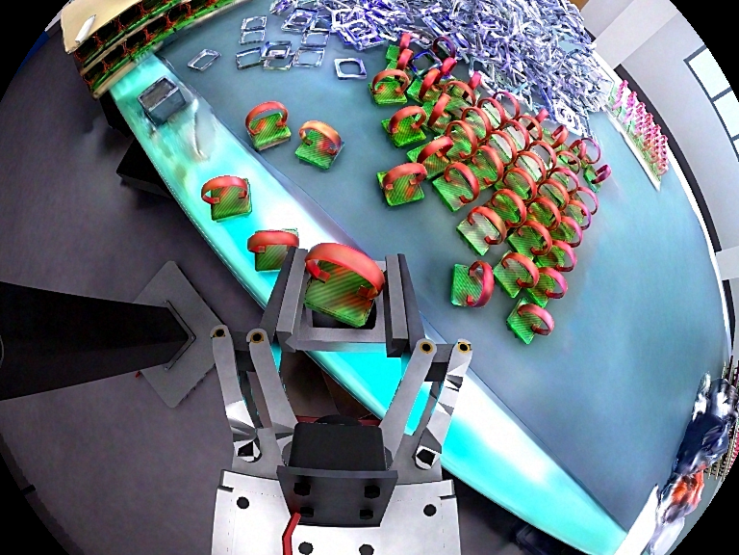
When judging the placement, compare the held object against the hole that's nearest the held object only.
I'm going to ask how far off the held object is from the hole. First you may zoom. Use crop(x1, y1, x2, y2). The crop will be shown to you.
crop(260, 220, 420, 380)
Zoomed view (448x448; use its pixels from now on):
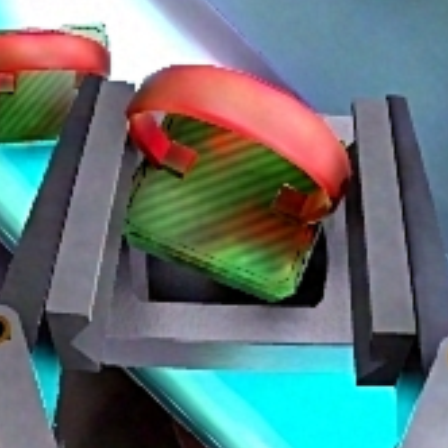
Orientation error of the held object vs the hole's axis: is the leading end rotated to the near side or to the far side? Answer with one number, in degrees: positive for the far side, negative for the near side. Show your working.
If it were straight, the held object would be seen about 22° from end-on
It's seen about 23° from end-on
Its rear end leans 23 - 22 = 1° to the far side, so its leading end points to the near side
=> -1
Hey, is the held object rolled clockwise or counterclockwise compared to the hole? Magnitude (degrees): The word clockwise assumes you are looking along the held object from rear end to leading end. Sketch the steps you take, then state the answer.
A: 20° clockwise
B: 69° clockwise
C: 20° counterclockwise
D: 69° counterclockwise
Across its leading end, its midline runs from (148, 166) to (319, 233)
Matched to the hole, that would run from (140, 194) to (325, 204)
So it's rolled about 20° clockwise
=> A
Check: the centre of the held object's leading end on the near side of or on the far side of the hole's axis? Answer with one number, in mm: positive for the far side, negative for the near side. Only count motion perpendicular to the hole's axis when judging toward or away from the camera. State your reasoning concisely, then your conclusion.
Leading end at (232, 199), hole at (231, 220)
Gap along the axis ≈ 5.6 mm
Pushed straight in, it lands at (233, 207)
Its miss has a component of 11.7 px to the far side
Scale that way ≈ 3.76 px/mm
Offset = 11.7 / 3.76 = 3.1 mm
=> +3.1
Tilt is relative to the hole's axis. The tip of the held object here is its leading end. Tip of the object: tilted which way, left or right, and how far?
4° to the left
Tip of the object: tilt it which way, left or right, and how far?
4° to the right
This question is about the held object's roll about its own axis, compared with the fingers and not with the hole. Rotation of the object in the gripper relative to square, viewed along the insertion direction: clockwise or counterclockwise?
Clockwise
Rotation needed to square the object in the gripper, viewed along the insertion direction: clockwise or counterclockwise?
Counterclockwise
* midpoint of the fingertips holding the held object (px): (243, 111)
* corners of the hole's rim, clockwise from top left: (137, 138), (334, 144), (334, 307), (121, 300)
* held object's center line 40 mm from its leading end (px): (236, 120)
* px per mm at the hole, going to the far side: 3.8
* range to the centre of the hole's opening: 19.6 cm
